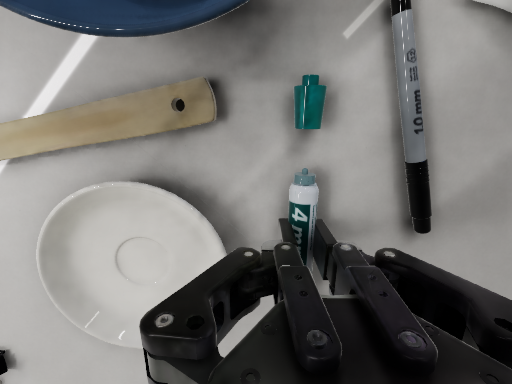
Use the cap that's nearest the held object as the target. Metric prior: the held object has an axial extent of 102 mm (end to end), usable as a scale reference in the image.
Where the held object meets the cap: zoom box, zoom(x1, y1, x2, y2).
zoom(250, 100, 410, 260)
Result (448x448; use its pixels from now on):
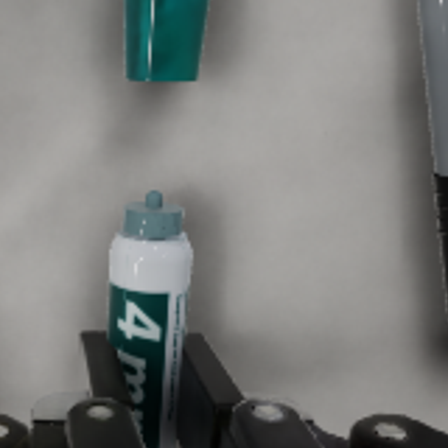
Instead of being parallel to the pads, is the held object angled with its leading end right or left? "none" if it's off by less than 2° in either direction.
none
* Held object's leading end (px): [154, 189]
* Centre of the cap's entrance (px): [161, 79]
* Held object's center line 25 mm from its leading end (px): [147, 302]
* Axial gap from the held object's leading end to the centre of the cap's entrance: 22 mm
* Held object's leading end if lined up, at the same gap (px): [154, 187]
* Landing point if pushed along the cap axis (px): [161, 80]
